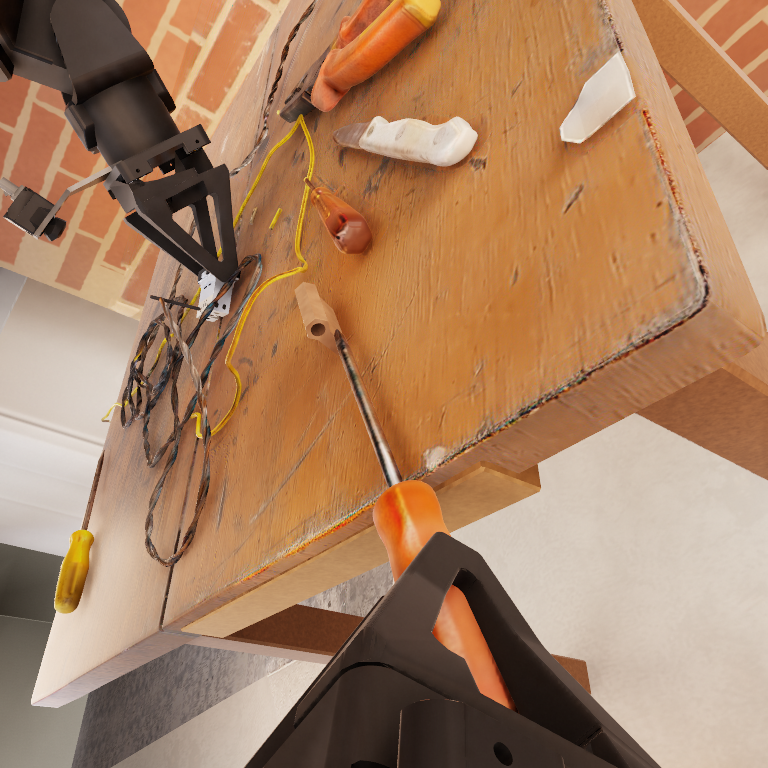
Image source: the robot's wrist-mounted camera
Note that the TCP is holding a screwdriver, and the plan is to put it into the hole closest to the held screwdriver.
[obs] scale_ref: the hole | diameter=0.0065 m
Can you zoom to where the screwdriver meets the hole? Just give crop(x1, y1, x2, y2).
crop(290, 280, 390, 380)
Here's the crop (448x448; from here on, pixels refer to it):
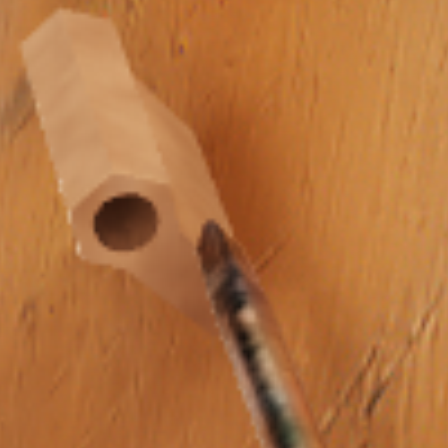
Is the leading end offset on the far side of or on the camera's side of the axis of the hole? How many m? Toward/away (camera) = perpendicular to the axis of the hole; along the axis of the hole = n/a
far side, 0.0028 m
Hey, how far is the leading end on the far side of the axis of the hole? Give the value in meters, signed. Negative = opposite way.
0.0028
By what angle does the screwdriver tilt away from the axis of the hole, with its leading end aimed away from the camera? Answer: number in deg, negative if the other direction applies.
-1
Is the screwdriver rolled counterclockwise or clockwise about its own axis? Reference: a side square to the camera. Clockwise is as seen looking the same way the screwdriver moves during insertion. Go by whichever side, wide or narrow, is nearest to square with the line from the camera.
counterclockwise
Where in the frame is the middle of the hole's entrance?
(126, 222)
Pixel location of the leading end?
(209, 223)
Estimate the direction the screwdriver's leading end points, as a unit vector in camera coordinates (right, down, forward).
[-0.25, -0.57, 0.78]
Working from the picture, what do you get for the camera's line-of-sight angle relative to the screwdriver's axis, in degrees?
32°
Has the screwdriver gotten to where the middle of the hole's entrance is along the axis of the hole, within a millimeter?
yes
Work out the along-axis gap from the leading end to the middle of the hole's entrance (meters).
0.0005 m
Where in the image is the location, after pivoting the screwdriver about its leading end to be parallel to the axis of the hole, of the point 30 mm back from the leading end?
(270, 386)
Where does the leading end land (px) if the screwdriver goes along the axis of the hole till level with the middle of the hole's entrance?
(209, 220)
